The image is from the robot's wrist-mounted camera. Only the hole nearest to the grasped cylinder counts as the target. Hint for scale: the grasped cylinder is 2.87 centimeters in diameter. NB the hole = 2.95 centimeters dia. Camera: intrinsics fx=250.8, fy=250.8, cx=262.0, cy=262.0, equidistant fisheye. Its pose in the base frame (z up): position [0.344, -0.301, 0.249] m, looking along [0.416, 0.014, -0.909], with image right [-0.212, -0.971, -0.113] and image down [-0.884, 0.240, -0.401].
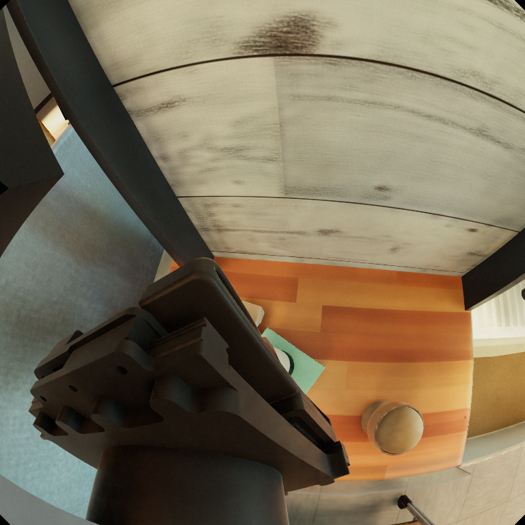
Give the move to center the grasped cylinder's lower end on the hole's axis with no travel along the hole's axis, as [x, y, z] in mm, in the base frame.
[-1.0, -2.7, 0.0]
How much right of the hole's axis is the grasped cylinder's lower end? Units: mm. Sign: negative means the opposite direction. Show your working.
Leading end at [274, 365], hole at [277, 365]
Gap along the axis ≈ 8.0 mm
Pushed straight in, it lands at [274, 365]
Its miss has a component of 3.1 px left
Scale that way ≈ 1.12 px/mm
Offset = 3.1 / 1.12 = 2.8 mm
Answer: -2.8
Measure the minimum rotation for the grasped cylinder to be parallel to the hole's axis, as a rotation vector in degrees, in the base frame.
[13, -8, 0]
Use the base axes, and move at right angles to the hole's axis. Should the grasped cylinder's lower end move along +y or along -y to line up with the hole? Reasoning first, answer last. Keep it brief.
Move right ≈ 2.8 mm, along [-0.21, -0.98, 0.00]
Move down in the image ≈ 0.4 mm, along [-0.98, 0.21, 0.00]
y: 2.8 × -0.98 + 0.4 × 0.21 = -2.7 mm
Answer: -y
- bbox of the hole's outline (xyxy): [261, 349, 294, 381]
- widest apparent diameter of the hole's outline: 33 px
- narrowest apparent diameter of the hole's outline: 32 px
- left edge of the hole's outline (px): [261, 365]
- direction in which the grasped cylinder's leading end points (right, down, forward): [0.35, 0.46, 0.82]
